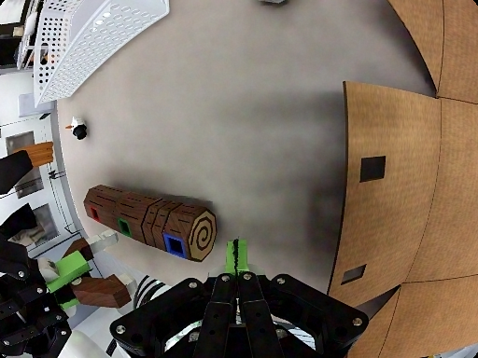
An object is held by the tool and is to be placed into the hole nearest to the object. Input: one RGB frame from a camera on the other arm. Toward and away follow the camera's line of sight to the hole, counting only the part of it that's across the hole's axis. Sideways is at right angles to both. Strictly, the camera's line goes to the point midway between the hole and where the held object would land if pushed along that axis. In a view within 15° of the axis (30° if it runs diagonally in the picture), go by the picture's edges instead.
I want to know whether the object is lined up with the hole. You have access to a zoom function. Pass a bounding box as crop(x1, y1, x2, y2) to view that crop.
crop(60, 180, 160, 280)
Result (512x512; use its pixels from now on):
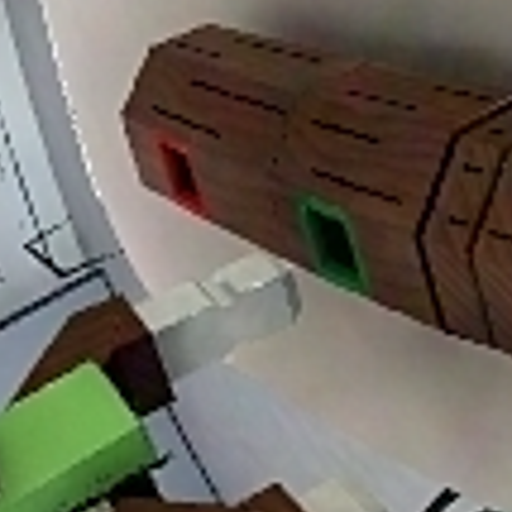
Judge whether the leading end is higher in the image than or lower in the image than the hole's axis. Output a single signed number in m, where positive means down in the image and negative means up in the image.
0.0018
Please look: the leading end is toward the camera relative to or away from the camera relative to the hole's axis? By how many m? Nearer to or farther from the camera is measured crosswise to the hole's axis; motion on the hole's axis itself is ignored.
Can't tell exactly from this view: somewhere between 0.0010 m away and 0.0110 m away. A closer look or another angle would help.
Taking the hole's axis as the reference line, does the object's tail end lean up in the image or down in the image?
up
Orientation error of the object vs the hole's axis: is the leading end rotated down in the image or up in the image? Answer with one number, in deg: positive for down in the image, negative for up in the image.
5.8
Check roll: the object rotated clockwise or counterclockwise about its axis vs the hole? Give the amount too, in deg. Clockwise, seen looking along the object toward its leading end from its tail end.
Unclear from this view: probably between 26.0° clockwise and 12.0° counterclockwise. I'd look again from closer, or from another side.
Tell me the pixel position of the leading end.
(288, 281)
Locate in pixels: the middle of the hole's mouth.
(331, 245)
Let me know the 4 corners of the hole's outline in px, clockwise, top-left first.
(304, 207), (342, 223), (360, 284), (321, 266)
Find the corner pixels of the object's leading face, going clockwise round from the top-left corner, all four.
(272, 251), (294, 270), (305, 312), (283, 292)
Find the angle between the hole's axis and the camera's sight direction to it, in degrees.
63.7
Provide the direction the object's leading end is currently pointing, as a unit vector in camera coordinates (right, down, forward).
[0.52, -0.24, 0.82]
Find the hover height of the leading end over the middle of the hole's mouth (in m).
0.0104
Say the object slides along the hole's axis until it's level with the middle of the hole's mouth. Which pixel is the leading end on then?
(325, 259)
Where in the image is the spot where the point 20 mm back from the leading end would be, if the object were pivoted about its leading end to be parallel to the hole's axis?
(214, 327)
